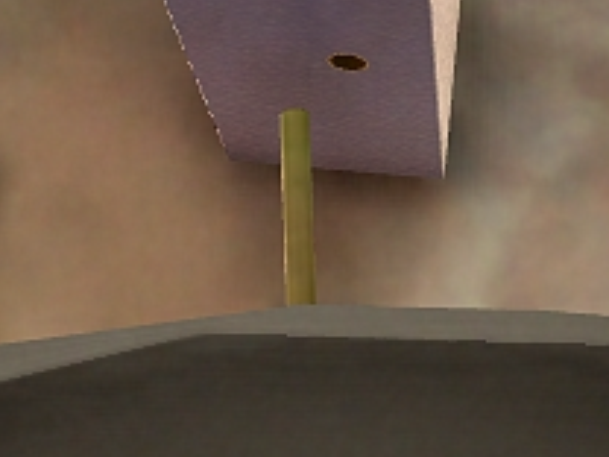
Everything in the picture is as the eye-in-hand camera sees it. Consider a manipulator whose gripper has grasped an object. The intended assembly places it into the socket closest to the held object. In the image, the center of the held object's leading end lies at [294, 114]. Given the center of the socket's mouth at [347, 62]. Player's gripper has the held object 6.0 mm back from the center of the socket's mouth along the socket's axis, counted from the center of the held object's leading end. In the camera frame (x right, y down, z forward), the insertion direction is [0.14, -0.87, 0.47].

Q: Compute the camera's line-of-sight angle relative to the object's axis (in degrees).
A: 67
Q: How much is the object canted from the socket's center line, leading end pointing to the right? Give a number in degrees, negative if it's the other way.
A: -9
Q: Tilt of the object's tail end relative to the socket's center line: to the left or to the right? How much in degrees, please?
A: 9° right
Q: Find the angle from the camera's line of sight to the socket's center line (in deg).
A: 65
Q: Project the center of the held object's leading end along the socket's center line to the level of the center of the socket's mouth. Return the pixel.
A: [300, 72]
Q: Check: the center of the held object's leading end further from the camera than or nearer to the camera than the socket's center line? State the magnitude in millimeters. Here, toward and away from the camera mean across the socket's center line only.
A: 5 mm further
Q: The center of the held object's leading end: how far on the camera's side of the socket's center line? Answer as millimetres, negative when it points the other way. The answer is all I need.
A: -5
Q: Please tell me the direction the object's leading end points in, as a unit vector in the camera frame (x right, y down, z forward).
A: [-0.01, -0.88, 0.47]
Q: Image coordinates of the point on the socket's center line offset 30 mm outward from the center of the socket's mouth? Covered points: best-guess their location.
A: [318, 288]
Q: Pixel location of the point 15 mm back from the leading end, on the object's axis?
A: [297, 224]
